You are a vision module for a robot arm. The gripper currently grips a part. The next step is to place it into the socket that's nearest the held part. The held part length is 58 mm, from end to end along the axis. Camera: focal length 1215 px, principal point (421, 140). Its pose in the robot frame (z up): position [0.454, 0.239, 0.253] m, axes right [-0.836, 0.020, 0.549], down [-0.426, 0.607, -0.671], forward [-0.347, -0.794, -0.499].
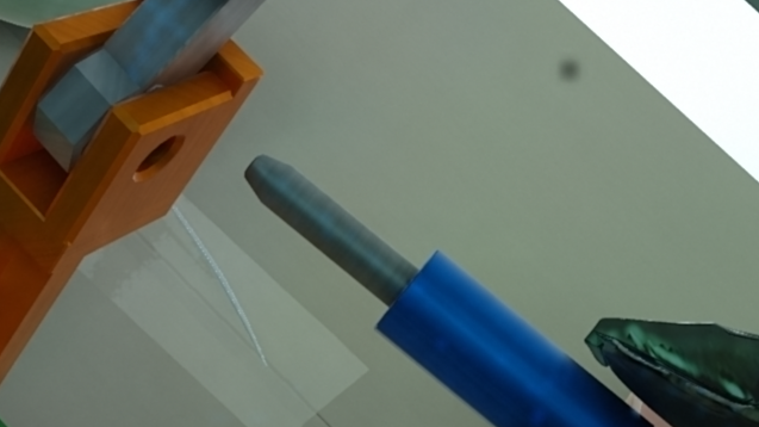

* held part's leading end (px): (252, 164)
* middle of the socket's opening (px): (159, 157)
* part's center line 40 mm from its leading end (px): (503, 370)
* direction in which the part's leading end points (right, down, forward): [-0.78, -0.63, 0.06]
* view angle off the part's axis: 81°
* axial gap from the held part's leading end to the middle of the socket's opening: 8 mm
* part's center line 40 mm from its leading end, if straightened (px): (480, 399)
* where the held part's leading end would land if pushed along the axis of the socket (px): (209, 120)
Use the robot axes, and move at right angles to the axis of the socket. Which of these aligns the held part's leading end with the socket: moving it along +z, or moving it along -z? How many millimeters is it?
-z, 4 mm
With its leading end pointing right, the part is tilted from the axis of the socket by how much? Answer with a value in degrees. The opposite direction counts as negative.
-7
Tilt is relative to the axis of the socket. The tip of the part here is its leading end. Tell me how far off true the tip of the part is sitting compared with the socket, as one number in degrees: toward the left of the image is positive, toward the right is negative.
7°
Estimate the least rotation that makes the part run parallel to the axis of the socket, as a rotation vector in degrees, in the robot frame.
[-1, -2, -7]
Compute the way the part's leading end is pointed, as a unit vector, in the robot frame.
[0.90, -0.44, -0.03]
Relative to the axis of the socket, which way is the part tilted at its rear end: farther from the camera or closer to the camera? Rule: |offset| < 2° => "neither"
farther
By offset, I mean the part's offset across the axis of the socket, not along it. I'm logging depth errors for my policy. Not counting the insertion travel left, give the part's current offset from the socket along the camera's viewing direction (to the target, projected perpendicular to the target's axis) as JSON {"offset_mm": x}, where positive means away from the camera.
{"offset_mm": 3}
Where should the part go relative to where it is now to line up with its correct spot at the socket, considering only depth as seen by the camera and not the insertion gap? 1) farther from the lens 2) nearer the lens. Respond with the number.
2
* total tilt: 8°
